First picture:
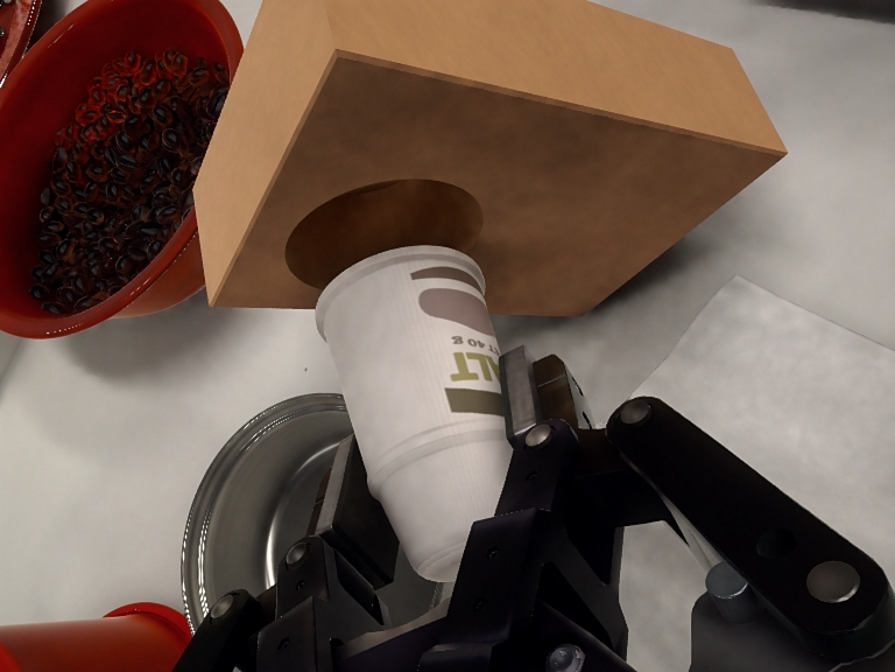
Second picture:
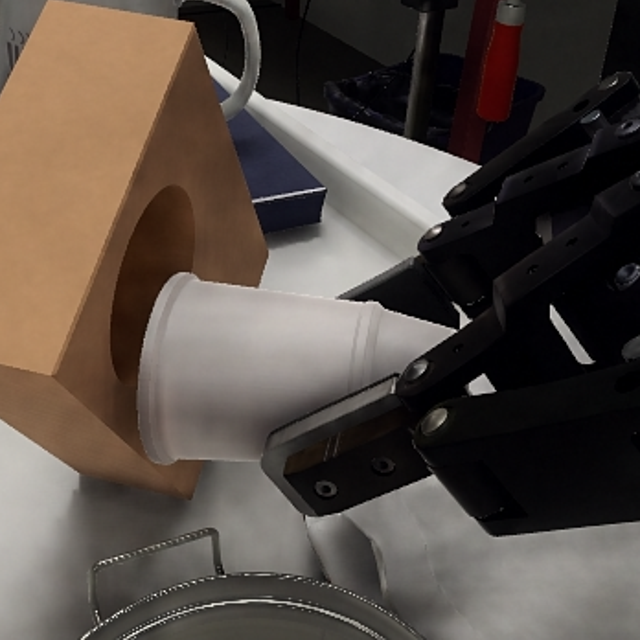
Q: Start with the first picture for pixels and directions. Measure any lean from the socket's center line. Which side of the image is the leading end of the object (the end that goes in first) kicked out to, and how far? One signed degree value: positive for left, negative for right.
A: 2°
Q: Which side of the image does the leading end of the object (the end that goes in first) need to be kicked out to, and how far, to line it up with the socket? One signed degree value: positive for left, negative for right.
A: -2°
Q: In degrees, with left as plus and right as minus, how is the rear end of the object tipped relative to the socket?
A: -2°
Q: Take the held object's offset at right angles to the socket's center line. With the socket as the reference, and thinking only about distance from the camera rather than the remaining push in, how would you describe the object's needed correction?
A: Closer to the camera
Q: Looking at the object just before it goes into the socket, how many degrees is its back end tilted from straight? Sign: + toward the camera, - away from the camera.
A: +7°
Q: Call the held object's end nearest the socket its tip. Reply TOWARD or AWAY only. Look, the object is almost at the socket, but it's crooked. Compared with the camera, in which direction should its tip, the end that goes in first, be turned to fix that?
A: TOWARD
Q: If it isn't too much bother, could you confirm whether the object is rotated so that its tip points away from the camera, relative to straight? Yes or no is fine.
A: Yes
